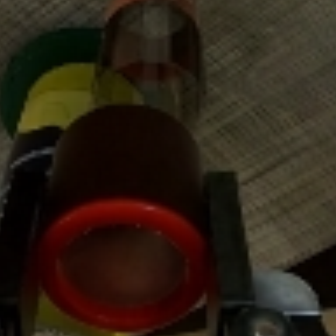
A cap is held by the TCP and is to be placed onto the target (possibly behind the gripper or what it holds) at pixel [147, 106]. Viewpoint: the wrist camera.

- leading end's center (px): (127, 165)
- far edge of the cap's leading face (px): (123, 222)
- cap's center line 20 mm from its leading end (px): (123, 219)
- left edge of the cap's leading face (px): (52, 160)
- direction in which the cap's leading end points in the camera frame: [0.01, -0.48, 0.88]
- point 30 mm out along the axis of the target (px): (142, 178)
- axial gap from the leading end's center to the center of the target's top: 21.7 mm
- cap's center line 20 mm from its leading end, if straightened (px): (122, 223)
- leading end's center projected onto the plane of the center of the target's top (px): (132, 115)
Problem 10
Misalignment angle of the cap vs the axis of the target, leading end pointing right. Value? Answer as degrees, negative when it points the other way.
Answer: -0.9
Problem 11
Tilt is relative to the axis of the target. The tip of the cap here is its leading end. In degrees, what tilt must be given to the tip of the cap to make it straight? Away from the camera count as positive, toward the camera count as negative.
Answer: -3.5°
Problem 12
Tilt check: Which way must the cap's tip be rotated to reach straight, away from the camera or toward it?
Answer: The tip must be rotated 3.5° toward the camera.
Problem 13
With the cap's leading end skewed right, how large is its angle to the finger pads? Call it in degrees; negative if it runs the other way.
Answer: 1.1
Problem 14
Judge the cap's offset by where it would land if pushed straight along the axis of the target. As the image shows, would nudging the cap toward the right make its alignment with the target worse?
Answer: No
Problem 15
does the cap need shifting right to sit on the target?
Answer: yes
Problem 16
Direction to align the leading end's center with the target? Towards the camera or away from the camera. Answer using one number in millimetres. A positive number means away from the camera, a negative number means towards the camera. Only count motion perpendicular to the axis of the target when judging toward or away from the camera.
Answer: -3.6
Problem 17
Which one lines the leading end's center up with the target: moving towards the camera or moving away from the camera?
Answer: towards
